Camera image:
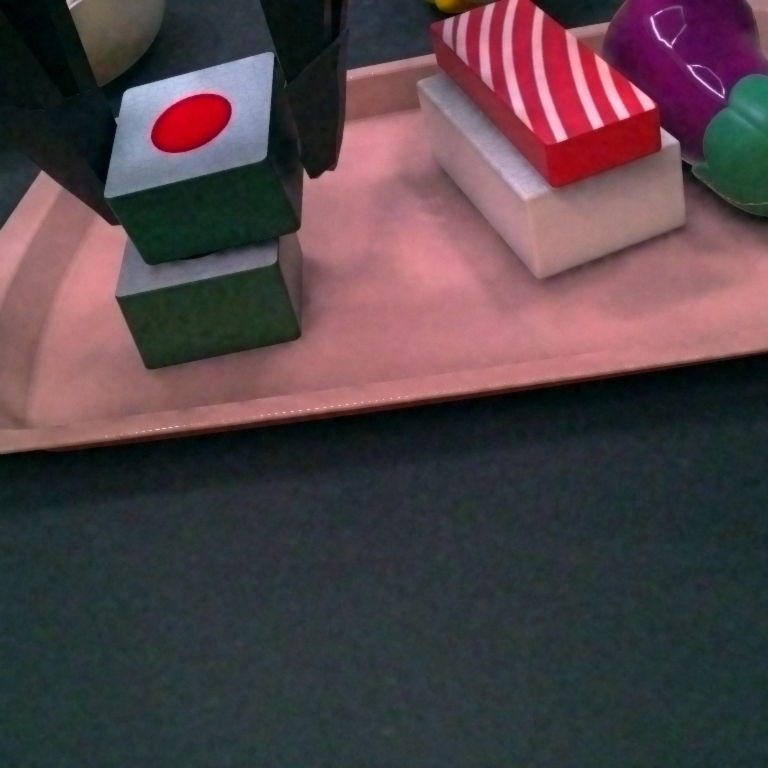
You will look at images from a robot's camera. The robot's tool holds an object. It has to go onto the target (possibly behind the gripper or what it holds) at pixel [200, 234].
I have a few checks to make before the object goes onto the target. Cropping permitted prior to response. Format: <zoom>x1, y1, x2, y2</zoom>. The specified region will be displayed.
<zoom>0, 0, 430, 430</zoom>
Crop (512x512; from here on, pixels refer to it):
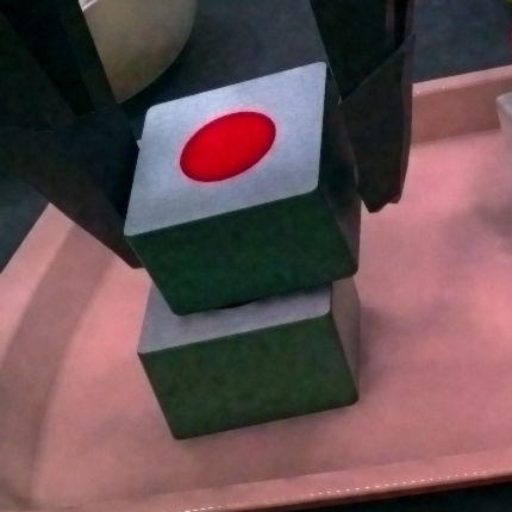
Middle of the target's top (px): (238,279)
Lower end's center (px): (271,230)
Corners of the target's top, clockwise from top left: (156,249), (335,210), (330,313), (132,354)
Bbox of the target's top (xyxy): [132, 210, 335, 354]
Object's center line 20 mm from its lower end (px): (230,150)
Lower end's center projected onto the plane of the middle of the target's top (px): (279,253)
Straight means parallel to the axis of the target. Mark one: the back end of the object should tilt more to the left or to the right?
right
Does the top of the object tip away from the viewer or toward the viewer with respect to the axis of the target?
Toward
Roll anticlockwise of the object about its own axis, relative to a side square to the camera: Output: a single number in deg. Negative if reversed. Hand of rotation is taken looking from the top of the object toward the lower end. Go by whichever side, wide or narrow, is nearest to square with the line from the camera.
-22
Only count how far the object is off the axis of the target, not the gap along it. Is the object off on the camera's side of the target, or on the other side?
the other side
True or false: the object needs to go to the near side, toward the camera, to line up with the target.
True
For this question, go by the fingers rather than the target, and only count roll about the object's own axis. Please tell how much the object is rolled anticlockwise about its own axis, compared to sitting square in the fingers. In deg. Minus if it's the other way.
0
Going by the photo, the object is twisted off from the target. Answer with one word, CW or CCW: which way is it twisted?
CW
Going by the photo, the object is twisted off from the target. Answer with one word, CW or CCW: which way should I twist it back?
CCW
